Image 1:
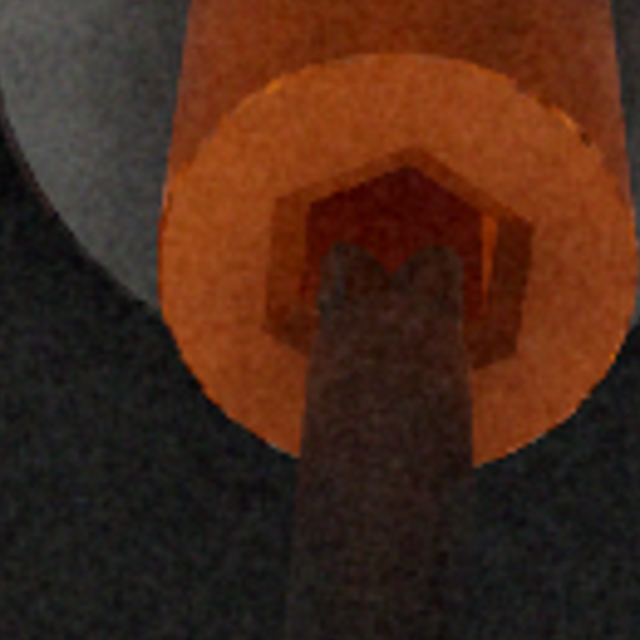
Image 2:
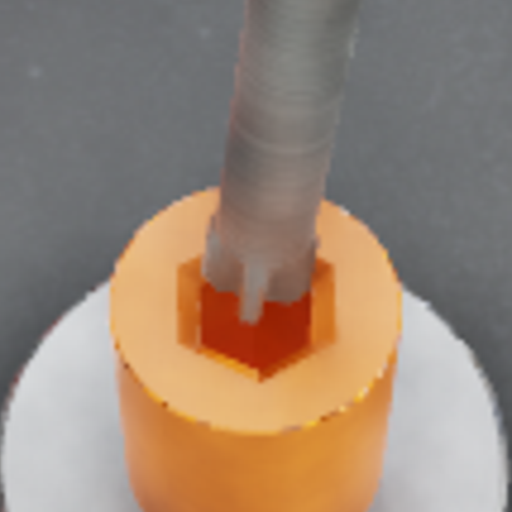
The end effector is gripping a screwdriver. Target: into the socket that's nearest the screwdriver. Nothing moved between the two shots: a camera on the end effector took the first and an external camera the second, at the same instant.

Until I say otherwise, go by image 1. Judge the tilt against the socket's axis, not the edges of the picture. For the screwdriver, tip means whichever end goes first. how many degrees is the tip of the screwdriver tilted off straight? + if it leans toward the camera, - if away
-7°
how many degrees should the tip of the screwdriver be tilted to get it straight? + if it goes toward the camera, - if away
+7°
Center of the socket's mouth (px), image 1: (397, 278)
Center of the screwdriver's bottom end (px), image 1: (390, 296)
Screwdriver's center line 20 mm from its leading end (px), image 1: (386, 449)
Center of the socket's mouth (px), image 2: (257, 303)
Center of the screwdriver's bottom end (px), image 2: (253, 291)
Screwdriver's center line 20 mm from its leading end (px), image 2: (277, 157)
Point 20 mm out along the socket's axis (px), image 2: (258, 185)
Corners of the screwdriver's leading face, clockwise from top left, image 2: (197, 280), (262, 247), (309, 302), (245, 336)
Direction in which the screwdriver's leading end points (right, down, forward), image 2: [-0.23, 0.51, 0.83]
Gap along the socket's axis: 2 mm
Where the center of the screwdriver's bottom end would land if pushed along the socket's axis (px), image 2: (253, 301)
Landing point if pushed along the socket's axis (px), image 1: (390, 280)
